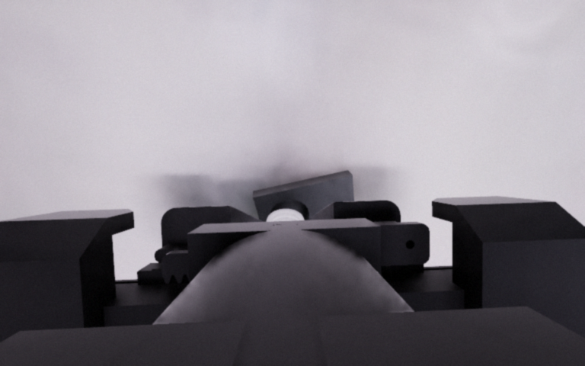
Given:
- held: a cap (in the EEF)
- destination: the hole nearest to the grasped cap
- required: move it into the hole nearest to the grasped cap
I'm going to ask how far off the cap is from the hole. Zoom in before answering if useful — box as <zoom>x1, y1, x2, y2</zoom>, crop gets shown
<zoom>250, 180, 350, 280</zoom>
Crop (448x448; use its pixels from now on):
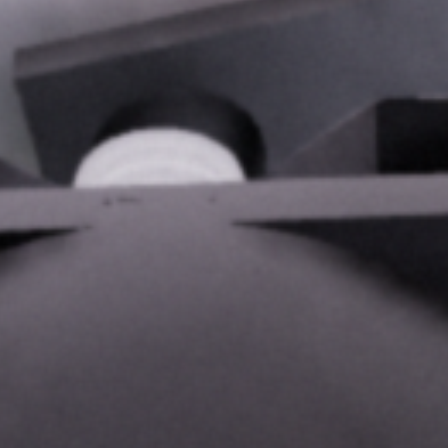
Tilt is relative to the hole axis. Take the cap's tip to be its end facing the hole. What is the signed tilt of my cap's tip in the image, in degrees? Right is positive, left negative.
6°
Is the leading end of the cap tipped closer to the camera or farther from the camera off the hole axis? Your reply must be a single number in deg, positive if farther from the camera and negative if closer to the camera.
-14
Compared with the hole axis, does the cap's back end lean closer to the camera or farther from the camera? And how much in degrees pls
14 degrees farther
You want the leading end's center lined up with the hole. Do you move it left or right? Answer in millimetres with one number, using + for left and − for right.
-4
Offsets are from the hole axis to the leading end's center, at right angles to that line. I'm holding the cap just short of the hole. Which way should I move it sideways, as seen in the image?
Right.
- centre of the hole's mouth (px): (177, 167)
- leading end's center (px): (159, 185)
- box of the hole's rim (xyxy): [86, 88, 266, 241]
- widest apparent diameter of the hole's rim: 181 px
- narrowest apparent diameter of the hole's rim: 151 px
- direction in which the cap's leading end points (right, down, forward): [-0.04, -0.63, 0.77]
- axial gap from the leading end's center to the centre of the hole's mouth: 5 mm
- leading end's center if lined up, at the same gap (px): (180, 183)
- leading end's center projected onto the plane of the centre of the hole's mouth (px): (157, 169)
